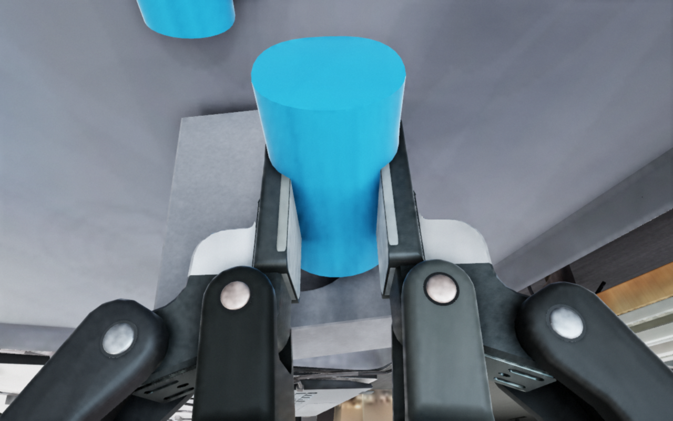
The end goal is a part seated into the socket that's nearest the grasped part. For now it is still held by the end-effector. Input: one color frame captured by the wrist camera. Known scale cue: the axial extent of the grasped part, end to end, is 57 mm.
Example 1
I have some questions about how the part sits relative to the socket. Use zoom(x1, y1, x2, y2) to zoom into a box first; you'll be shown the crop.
zoom(180, 70, 520, 410)
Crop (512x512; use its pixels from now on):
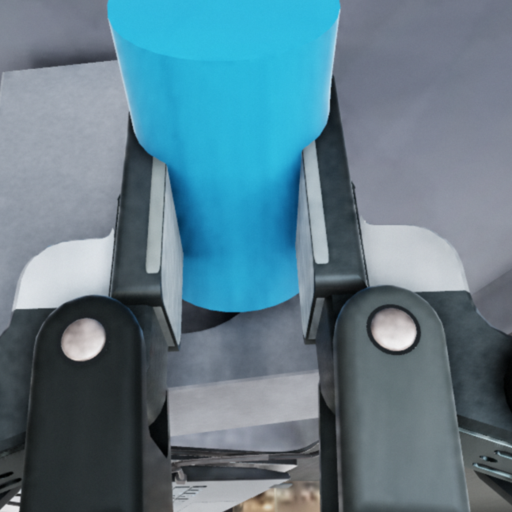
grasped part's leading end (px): (238, 257)
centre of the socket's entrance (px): (184, 279)
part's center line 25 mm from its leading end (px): (237, 174)
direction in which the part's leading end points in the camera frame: [0.01, 0.61, 0.79]
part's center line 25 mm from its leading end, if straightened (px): (234, 183)
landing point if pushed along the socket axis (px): (240, 284)
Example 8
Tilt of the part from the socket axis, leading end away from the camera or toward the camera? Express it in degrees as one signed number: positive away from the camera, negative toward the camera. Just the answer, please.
-4
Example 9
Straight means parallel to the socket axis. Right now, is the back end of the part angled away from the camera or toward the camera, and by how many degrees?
Away from the camera, 4 degrees
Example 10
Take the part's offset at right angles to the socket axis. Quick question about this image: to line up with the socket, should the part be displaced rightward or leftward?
It should be displaced leftward.
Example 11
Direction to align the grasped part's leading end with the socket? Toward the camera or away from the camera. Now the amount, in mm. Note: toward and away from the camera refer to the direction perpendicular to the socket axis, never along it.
3 mm away
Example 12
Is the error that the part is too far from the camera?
No
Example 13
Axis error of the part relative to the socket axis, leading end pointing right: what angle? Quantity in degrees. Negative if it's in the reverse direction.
-2
